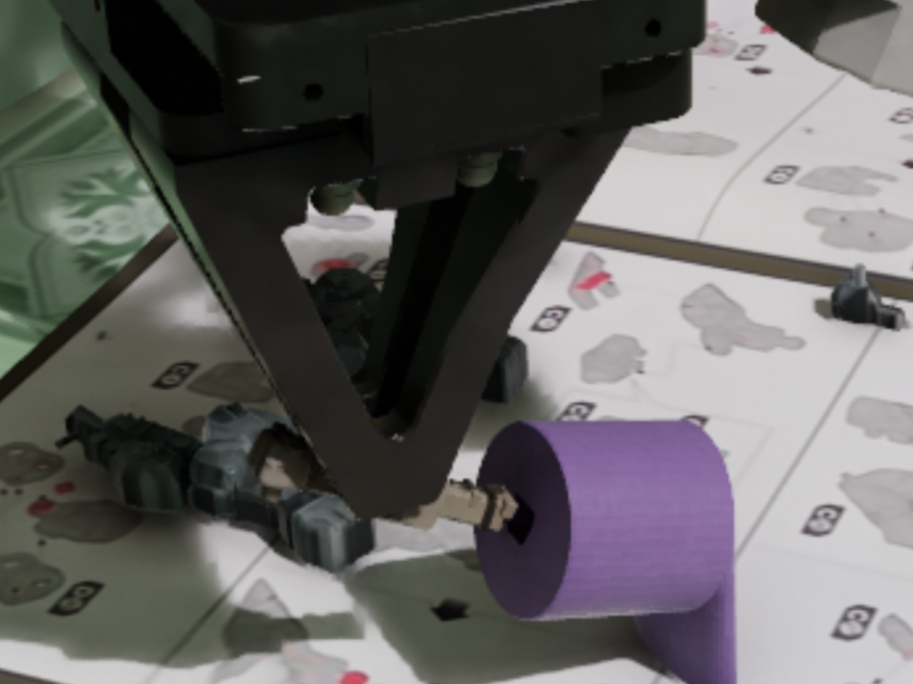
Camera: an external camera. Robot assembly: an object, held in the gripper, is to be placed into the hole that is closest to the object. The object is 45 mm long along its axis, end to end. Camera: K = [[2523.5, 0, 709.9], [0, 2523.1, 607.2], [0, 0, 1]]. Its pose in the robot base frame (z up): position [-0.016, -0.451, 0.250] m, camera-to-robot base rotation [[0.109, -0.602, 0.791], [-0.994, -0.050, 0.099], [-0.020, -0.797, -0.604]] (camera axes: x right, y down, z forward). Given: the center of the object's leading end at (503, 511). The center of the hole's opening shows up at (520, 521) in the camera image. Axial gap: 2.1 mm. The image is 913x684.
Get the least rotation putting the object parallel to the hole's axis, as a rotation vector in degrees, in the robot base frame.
[-10, -9, 3]
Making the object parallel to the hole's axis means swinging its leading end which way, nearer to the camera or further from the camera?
Nearer
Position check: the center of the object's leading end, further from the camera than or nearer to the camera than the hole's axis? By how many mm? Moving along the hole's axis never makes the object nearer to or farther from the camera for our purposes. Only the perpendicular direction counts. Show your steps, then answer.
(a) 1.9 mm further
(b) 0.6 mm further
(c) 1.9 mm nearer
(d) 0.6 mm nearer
Leading end at (503, 511), hole at (520, 521)
Gap along the axis ≈ 2.1 mm
Pushed straight in, it lands at (514, 511)
Its miss has a component of 5.8 px further from the camera
Scale that way ≈ 3.06 px/mm
Offset = 5.8 / 3.06 = 1.9 mm
Final answer: a
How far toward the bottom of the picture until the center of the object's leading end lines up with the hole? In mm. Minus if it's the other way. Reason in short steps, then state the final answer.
Leading end at (503, 511), hole at (520, 521)
Gap along the axis ≈ 2.1 mm
Pushed straight in, it lands at (514, 511)
Its miss has a component of 9.9 px toward the top of the picture
Scale that way ≈ 6.15 px/mm
Offset = 9.9 / 6.15 = 1.6 mm
Final answer: 1.6
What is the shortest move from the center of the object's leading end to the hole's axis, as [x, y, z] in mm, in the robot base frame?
[-2.1, -1.3, -0.4]
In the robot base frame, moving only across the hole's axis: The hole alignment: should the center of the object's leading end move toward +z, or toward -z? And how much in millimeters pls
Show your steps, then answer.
Move toward the bottom of the picture ≈ 1.6 mm, along [-0.57, -0.08, -0.82]
Move further from the camera ≈ -1.9 mm, along [0.60, 0.64, -0.48]
z: 1.6 × -0.82 + -1.9 × -0.48 = -0.4 mm
Final answer: 0.4 mm -z
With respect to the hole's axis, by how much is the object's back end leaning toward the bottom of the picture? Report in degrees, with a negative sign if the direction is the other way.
-13
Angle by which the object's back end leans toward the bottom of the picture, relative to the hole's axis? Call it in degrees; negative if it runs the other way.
-13
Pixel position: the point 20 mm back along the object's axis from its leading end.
(398, 486)
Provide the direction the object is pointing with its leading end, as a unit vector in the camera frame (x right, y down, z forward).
[0.78, 0.18, 0.60]
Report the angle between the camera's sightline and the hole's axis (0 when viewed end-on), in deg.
60
